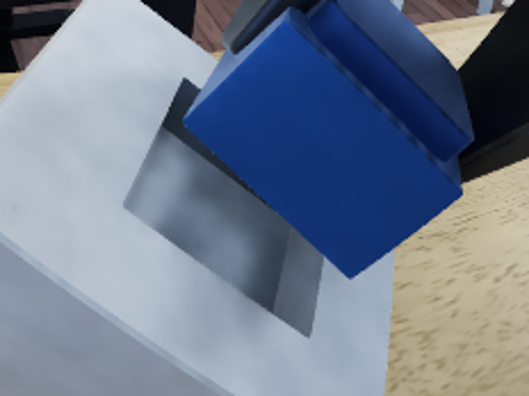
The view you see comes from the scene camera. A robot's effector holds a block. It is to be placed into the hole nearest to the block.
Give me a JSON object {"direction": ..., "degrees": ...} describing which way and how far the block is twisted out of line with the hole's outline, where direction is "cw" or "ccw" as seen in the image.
{"direction": "cw", "degrees": 6.5}
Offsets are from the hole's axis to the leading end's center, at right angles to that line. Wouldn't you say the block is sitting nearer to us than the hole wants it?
No
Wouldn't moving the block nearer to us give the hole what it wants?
Yes
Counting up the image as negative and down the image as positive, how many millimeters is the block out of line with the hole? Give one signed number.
-1.4 mm
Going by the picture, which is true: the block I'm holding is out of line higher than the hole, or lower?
higher
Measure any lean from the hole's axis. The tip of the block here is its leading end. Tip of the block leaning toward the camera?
Yes
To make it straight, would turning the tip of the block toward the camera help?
No
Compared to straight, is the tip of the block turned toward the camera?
Yes
